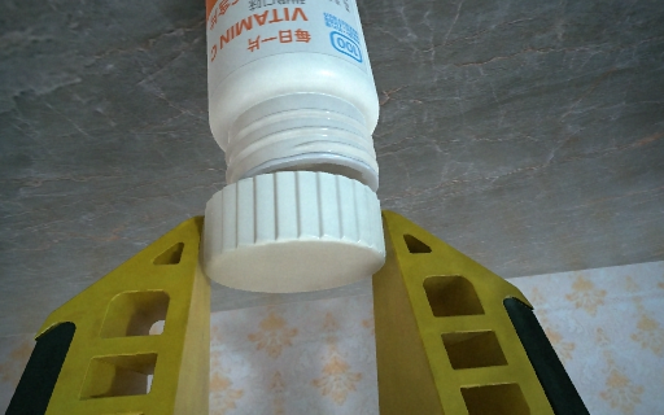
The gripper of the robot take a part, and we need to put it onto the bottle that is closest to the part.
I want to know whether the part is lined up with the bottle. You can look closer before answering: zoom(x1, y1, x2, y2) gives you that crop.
zoom(90, 30, 430, 370)
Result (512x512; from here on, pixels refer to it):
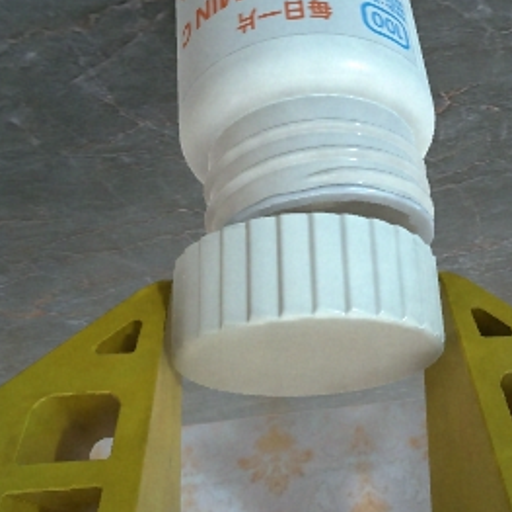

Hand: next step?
Tilt the part's rear end 4 degrees right, pivoting on its leading end. Shift the part 3.2 mm right and 2.9 mm to the near side. Then slide it straight on.
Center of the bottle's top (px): [324, 251]
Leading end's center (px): [307, 275]
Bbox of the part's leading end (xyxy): [174, 212, 435, 320]
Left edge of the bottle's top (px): [210, 264]
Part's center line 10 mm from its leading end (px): [309, 334]
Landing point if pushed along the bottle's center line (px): [305, 261]
